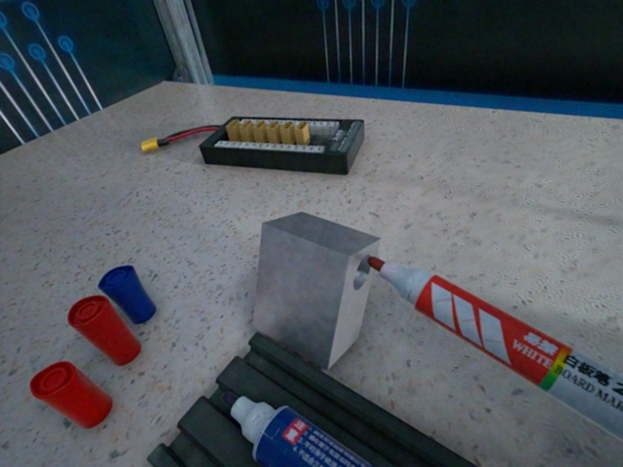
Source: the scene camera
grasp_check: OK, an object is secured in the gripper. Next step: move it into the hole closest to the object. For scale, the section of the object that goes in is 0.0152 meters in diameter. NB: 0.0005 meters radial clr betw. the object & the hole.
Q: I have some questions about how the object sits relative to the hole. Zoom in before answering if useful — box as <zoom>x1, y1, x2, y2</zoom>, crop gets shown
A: <zoom>330, 140, 540, 350</zoom>
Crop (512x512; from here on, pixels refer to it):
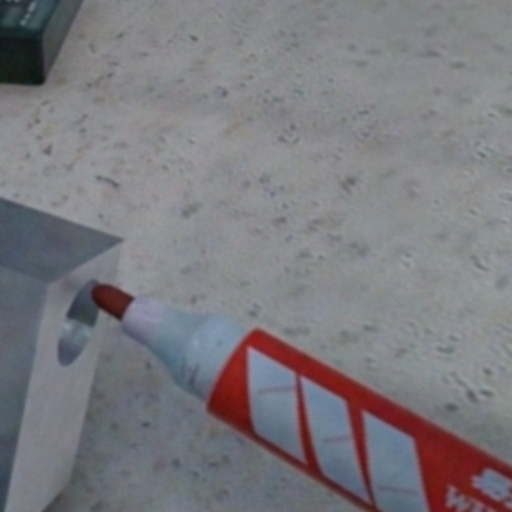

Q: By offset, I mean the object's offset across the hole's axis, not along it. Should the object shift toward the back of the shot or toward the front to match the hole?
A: Toward the back

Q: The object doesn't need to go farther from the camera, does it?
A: Yes, it does.

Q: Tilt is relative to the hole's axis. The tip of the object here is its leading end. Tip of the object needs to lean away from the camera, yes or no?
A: No
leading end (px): (92, 288)
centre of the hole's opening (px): (80, 322)
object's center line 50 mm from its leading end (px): (391, 464)
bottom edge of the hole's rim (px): (63, 366)
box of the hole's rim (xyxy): [57, 279, 101, 366]
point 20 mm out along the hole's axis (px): (190, 367)
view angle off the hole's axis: 71.1°
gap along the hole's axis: 1.4 mm
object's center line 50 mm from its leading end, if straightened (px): (417, 411)
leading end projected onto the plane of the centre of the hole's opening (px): (84, 286)
